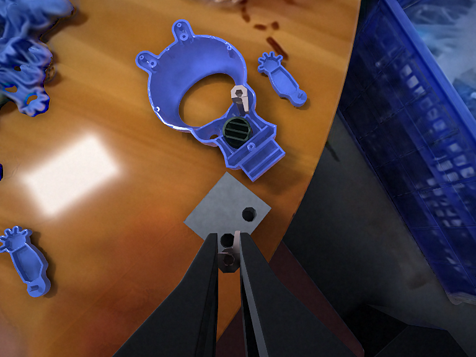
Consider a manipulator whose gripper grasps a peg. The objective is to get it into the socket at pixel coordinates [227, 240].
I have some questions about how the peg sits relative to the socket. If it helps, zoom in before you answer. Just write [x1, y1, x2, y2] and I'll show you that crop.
[180, 210, 280, 310]
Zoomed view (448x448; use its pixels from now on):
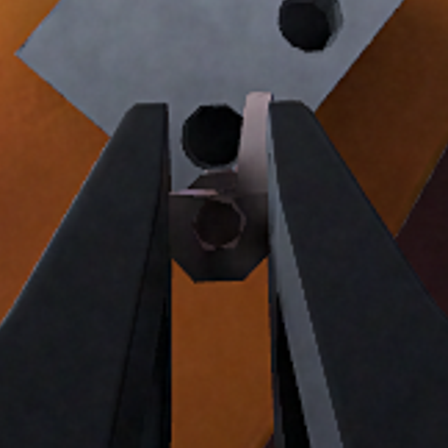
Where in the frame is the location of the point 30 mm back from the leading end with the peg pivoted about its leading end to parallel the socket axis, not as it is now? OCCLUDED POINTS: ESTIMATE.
(216, 219)
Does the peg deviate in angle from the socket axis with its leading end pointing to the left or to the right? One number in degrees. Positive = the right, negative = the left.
-1
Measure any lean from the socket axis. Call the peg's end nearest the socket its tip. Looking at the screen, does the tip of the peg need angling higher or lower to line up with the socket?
Higher
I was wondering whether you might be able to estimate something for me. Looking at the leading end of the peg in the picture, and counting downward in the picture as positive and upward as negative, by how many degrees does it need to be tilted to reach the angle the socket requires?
-2°
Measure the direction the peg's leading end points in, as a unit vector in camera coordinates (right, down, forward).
[-0.03, 0.23, 0.97]
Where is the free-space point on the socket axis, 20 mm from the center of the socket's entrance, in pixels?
(212, 139)
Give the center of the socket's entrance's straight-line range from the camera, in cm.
14.7 cm
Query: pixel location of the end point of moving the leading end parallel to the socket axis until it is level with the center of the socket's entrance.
(219, 196)
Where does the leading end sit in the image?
(219, 198)
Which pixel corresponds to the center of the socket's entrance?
(215, 136)
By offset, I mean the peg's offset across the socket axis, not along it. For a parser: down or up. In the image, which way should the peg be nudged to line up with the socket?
up
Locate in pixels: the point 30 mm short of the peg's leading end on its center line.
(219, 209)
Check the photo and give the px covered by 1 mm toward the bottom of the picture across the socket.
9.2
